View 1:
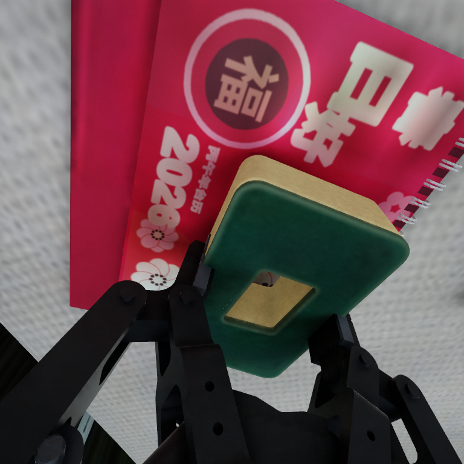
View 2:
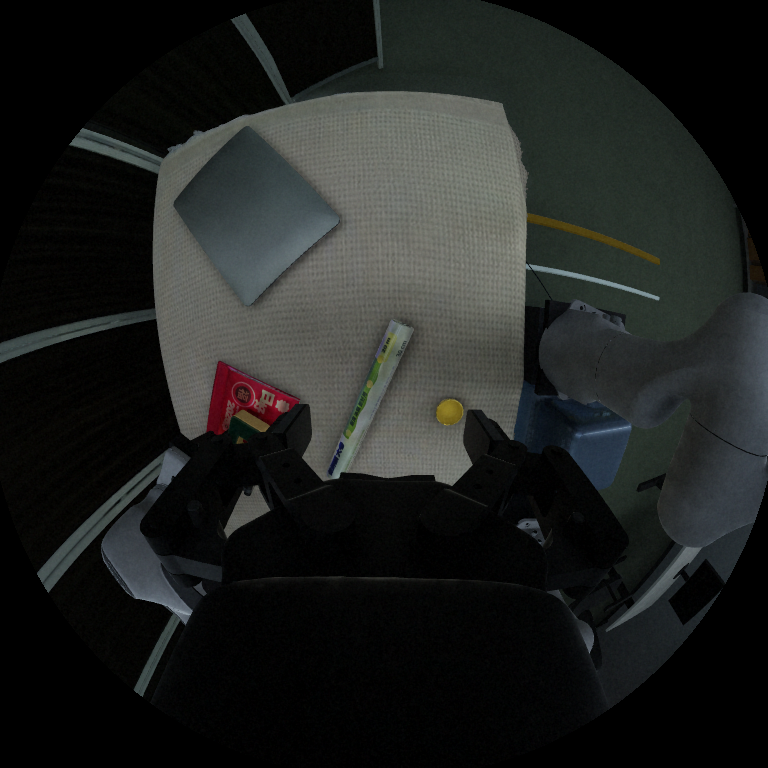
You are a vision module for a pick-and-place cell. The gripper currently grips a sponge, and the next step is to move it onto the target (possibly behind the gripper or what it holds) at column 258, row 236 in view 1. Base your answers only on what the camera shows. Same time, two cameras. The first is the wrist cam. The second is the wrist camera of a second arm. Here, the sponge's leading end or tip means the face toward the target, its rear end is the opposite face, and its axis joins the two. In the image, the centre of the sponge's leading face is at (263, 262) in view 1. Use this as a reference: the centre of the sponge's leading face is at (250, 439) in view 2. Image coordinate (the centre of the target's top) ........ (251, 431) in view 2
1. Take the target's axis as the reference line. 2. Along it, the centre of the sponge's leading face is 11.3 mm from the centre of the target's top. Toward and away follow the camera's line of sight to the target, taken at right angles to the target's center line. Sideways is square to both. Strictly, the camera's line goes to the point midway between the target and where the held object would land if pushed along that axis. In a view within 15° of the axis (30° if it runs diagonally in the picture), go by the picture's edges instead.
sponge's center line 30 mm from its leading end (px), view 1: (263, 304)
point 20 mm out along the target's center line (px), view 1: (261, 258)
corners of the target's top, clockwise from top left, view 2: (228, 368), (299, 401), (274, 484), (215, 454)
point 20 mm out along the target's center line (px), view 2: (246, 436)
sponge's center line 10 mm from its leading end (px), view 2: (247, 441)
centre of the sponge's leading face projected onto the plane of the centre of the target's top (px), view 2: (252, 436)
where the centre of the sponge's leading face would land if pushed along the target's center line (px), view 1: (261, 250)
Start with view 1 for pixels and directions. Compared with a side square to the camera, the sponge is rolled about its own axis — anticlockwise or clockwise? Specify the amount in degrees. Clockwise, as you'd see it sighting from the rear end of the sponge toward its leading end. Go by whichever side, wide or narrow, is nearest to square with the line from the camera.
clockwise, 26 degrees
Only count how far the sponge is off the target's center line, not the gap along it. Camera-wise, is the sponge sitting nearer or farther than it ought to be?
farther
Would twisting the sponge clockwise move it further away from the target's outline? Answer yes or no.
Yes
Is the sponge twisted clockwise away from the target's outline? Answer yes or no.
Yes
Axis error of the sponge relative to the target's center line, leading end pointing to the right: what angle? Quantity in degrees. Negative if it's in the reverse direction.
+6
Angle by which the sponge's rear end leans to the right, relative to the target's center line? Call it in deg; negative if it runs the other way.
-6
